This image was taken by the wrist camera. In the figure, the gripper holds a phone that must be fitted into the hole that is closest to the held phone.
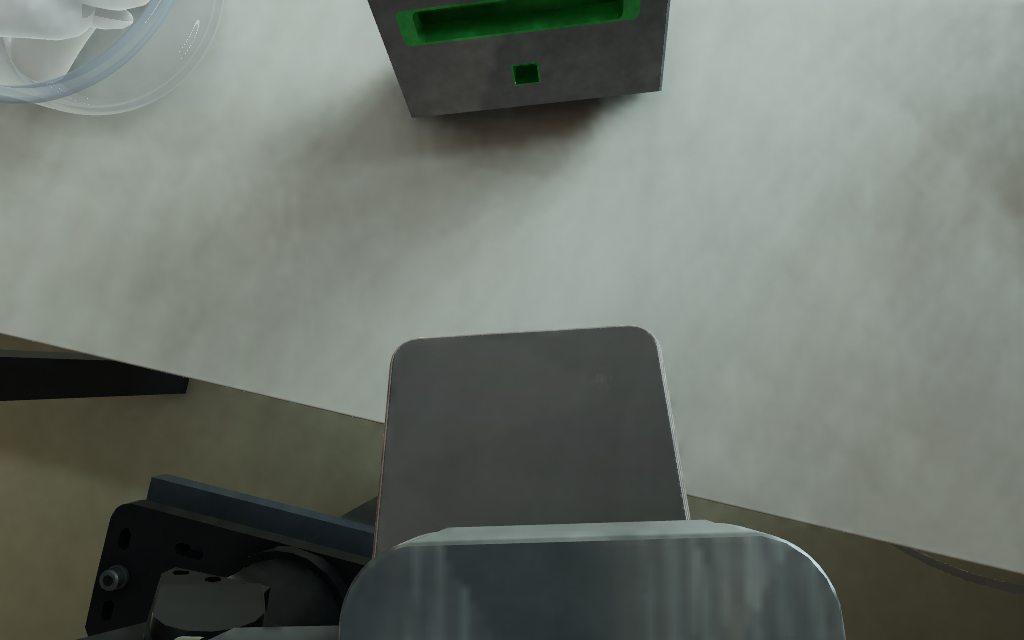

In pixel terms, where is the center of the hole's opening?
[517, 15]
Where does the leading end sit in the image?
[523, 338]
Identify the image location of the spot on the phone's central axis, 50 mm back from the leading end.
[529, 492]
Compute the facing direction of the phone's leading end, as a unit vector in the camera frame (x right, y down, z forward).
[-0.02, -0.84, 0.54]
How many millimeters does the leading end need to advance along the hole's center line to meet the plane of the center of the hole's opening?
145 mm
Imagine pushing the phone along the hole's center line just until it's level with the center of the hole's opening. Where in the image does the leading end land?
[516, 25]
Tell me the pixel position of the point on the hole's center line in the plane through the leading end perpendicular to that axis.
[524, 331]
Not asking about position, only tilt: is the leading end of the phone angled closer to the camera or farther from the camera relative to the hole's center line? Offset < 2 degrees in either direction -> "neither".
Farther
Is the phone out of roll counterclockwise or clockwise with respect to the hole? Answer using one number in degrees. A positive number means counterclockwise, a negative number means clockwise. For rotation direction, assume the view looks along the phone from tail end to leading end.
-3
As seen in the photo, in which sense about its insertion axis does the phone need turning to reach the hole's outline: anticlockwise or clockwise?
anticlockwise
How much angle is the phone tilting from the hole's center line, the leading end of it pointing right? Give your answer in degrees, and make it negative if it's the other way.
-1
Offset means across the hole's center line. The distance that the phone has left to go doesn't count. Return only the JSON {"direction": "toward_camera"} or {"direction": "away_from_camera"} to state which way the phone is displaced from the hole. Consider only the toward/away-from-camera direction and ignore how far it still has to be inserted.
{"direction": "away_from_camera"}
